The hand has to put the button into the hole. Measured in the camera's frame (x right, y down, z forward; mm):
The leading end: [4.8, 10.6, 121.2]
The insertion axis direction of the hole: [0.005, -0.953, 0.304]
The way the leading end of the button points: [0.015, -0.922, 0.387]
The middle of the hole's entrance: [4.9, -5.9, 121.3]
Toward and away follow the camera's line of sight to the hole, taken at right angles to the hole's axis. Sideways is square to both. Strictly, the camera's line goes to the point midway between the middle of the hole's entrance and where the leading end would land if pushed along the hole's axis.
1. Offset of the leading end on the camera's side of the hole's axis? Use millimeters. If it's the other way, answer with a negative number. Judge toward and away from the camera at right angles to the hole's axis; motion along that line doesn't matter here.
-5

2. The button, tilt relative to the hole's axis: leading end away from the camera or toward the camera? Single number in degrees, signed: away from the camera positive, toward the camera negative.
+5.1

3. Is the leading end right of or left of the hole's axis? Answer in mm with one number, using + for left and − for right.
0
